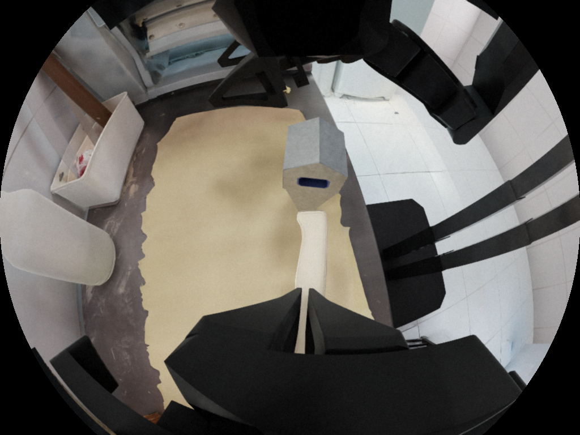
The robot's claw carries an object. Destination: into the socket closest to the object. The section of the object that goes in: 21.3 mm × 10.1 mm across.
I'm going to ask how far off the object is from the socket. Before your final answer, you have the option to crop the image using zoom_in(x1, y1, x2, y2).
zoom_in(220, 150, 410, 340)
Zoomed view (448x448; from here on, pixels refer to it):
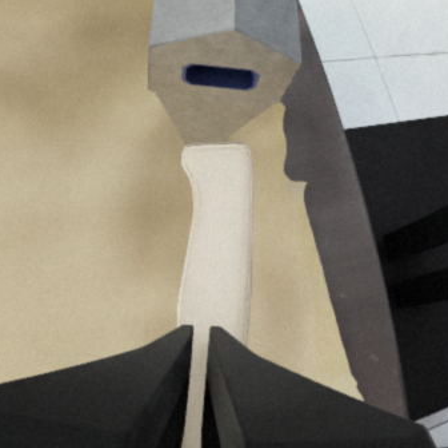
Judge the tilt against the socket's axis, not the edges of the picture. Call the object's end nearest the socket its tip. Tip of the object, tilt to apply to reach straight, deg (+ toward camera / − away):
6.5°
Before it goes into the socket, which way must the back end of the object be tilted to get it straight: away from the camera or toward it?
The back end must be tilted 6.5° away from the camera.
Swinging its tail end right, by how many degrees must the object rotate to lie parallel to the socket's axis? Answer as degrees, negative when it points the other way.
0.2
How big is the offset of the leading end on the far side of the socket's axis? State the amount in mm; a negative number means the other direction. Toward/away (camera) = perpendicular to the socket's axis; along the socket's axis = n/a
-3.3
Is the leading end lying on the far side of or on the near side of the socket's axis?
Near side
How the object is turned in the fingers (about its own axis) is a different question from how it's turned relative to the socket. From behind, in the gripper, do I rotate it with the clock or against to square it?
with
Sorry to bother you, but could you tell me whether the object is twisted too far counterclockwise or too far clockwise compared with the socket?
Counterclockwise
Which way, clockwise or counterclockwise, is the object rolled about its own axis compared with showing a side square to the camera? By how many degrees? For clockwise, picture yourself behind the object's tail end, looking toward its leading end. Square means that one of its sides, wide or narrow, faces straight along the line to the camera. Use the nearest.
9.9 degrees counterclockwise
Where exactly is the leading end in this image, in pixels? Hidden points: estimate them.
[218, 146]
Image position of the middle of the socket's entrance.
[220, 77]
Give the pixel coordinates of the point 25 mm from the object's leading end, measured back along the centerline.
[214, 224]
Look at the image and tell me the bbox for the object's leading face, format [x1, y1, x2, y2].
[184, 138, 251, 154]
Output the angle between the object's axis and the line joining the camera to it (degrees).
61.3
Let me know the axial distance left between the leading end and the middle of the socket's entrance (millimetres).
26.5
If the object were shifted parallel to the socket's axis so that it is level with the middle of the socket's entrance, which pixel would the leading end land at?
[220, 72]
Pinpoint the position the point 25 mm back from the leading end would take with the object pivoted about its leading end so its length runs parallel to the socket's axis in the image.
[214, 227]
